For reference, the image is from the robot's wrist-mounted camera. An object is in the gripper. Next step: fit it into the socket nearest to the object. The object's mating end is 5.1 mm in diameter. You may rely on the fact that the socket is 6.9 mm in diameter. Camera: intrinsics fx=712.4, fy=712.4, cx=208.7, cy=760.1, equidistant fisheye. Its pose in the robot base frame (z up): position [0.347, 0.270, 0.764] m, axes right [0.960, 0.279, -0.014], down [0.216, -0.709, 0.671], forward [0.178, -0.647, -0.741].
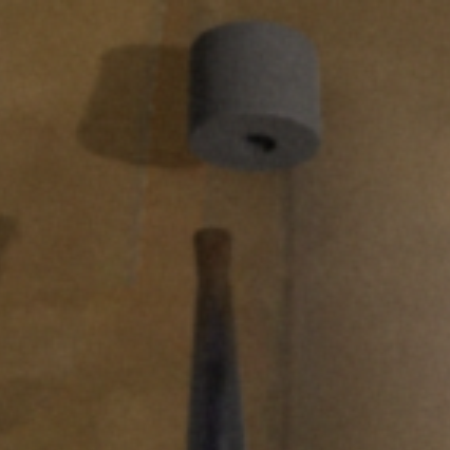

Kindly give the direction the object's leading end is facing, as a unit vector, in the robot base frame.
[-0.23, 0.80, -0.55]
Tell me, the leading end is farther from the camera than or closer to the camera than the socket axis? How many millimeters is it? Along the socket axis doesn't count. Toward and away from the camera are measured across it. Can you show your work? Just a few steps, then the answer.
Leading end at (213, 237), socket at (254, 144)
Gap along the axis ≈ 25.6 mm
Pushed straight in, it lands at (213, 83)
Its miss has a component of 60.5 px closer to the camera
Scale that way ≈ 3.27 px/mm
Offset = 60.5 / 3.27 = 18.5 mm
=> 18.5 mm closer
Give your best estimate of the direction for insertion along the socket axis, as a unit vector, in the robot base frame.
[-0.26, 0.88, -0.39]
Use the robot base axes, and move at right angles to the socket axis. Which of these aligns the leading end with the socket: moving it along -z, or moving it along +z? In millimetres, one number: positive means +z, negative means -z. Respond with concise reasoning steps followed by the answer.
Move right ≈ 5.7 mm, along [0.96, 0.29, 0.02]
Move farther from the camera ≈ 18.5 mm, along [0.13, -0.37, -0.92]
z: 5.7 × 0.02 + 18.5 × -0.92 = -16.9 mm
=> -16.9
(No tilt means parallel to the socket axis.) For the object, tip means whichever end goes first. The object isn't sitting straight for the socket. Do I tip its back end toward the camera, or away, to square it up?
Away
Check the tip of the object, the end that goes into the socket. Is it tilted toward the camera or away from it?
Away from it
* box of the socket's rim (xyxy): [232, 134, 276, 154]
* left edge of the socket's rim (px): (231, 144)
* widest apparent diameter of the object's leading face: 41 px
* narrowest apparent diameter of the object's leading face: 21 px
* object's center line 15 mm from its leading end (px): (212, 336)
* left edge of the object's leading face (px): (192, 237)
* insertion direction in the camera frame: [0.00, -0.94, -0.33]
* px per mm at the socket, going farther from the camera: 2.9
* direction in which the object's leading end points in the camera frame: [0.01, -0.99, -0.16]
